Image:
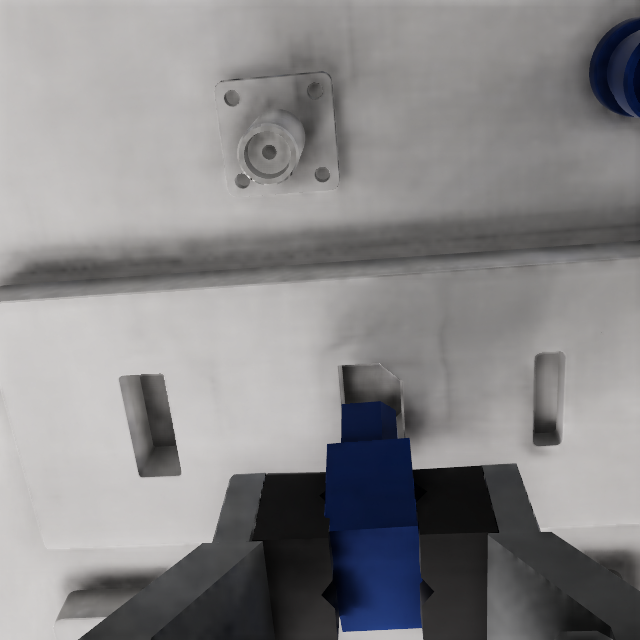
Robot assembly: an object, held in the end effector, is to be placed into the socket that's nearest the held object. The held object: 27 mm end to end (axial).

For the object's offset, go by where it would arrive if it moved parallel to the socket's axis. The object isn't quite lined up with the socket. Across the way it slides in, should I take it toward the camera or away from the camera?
toward

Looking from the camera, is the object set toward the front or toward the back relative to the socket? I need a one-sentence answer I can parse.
It is set toward the back.

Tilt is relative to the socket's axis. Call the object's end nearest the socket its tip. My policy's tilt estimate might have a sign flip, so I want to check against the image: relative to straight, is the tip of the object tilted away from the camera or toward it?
The tip is tilted toward the camera.

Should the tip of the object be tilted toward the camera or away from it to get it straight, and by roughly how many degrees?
Away from the camera, 12°
